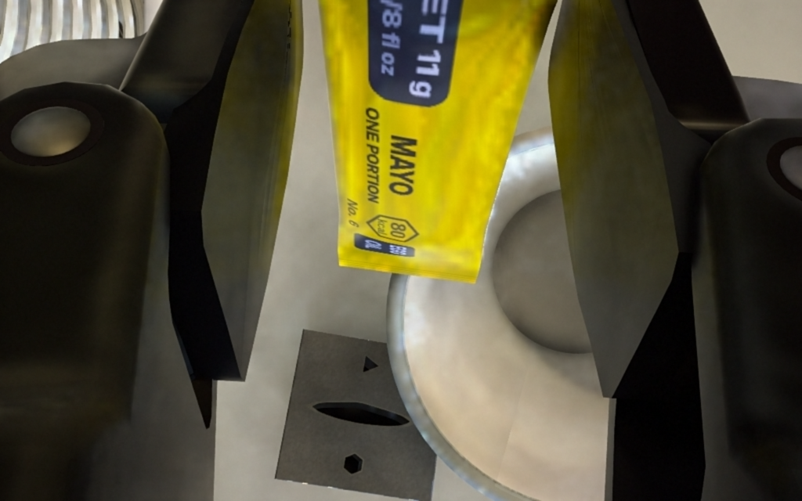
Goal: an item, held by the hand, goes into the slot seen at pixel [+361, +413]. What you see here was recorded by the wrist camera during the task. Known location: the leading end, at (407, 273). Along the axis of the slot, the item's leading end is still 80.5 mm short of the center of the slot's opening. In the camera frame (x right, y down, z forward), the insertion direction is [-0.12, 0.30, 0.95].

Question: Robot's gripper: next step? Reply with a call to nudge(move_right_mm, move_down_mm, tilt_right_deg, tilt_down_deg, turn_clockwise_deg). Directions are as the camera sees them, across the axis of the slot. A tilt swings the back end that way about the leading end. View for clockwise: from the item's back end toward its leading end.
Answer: nudge(-3.5, 22.2, 5, 7, 0)
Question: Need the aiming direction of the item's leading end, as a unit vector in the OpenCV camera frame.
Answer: [-0.03, 0.41, 0.91]
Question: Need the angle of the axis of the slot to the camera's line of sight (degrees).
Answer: 7
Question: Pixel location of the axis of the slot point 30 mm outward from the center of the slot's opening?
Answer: (369, 403)
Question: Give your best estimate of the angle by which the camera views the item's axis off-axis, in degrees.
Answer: 23
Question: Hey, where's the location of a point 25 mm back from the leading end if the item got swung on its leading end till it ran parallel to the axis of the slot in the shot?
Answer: (425, 237)
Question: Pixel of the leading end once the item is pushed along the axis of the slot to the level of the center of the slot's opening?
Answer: (373, 341)
